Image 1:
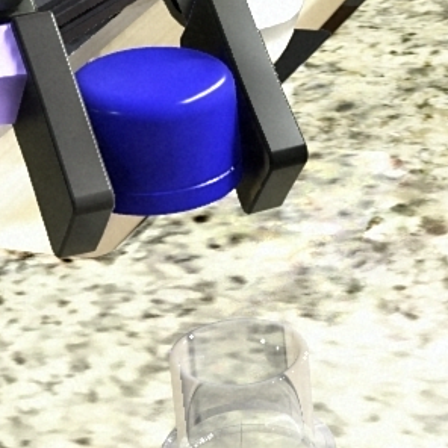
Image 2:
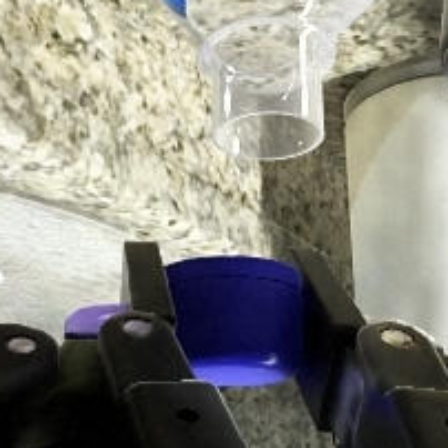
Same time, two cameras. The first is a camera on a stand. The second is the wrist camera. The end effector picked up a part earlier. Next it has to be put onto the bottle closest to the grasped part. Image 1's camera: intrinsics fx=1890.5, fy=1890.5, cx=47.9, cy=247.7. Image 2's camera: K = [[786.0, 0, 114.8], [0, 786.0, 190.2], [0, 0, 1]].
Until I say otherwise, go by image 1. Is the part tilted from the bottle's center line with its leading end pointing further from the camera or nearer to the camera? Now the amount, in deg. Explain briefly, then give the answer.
If it were straight, the part would be seen about 65° from end-on
It's seen about 65° from end-on
Its rear end leans 65 - 65 = 0°
=> 0 deg
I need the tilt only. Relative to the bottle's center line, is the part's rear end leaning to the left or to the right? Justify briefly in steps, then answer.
Leading end at [156, 178]
10 mm back along its center line: [151, 125]
If it were straight, that would be at [150, 125]
The difference has a component of 1.8 px to the right
At about 5.87 px/mm, that's 1.8 / 5.87 = 0.3 mm
Its rear end leans asin(0.3 / 10) = 2° that way, so its leading end points to the left
=> right
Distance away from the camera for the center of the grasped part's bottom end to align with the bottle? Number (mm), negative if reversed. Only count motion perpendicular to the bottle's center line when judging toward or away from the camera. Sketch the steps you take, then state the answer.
Image 1: leading end at [156, 178], bottle at [238, 352]
Image 2: leading end at [225, 277], bottle at [267, 136]
Let g be the gap along the axis, d the offset away from image 1's camera, and s the offset to the right in image 1
s ≈ -11.3 mm
In image 1 it looks 31.2 mm out along the axis: 0.86 g + 0.51 d + 0.01 s = 31.2
In image 2 it looks 28.4 mm out along the axis: 0.89 g - 0.38 d + 0.25 s = 28.4
Solving: g = 35.6 mm, d = 1.3 mm
=> -1.3
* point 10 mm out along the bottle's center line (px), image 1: [233, 304]
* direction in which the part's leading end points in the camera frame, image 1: [0.09, 0.89, 0.45]
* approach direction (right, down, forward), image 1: [0.12, 0.88, 0.45]
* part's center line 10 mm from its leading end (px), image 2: [227, 326]
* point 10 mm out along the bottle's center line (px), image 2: [267, 176]
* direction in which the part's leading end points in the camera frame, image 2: [0.03, -0.92, 0.38]
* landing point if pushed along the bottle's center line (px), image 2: [226, 122]
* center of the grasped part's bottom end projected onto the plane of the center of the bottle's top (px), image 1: [175, 355]
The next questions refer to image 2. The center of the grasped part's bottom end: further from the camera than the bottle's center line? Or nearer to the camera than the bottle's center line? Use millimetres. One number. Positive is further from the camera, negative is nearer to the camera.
-7.1
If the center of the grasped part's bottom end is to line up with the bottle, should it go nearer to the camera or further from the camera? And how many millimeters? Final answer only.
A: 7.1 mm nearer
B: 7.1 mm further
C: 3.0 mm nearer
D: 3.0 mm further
B
